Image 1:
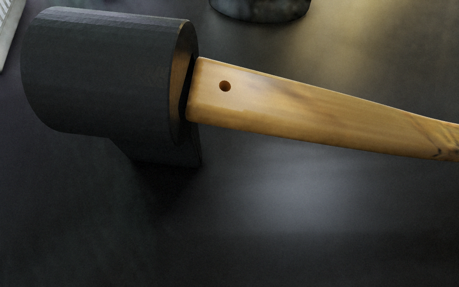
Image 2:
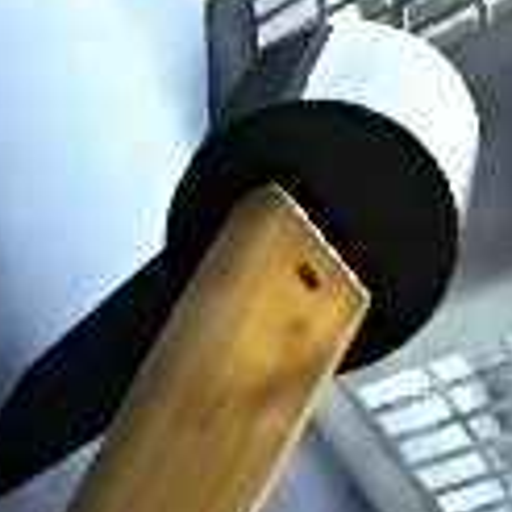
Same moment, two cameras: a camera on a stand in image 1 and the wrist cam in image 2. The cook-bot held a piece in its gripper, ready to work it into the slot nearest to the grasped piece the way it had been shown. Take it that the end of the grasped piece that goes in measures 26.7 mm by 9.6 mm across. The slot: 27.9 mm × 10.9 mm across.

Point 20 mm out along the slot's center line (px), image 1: (239, 92)
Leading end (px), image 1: (190, 87)
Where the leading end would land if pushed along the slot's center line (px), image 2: (306, 246)
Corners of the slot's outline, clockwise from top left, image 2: (226, 200), (281, 157), (388, 291), (332, 330)
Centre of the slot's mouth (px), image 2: (307, 246)
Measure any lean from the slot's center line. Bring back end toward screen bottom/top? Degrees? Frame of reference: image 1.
Toward screen top, 4°
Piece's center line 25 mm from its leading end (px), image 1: (253, 99)
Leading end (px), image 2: (305, 248)
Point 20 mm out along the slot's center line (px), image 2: (289, 292)
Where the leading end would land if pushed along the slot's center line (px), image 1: (187, 86)
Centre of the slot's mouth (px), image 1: (187, 86)
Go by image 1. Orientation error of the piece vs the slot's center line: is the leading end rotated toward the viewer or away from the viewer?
Toward
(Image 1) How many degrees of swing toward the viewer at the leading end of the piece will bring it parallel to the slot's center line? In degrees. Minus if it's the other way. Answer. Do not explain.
-9
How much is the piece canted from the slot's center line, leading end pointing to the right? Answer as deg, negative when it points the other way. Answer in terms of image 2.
4
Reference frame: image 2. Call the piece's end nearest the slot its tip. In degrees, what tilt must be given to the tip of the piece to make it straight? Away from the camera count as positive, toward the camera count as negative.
+10°
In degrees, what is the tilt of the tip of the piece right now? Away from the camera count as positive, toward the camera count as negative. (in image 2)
-10°
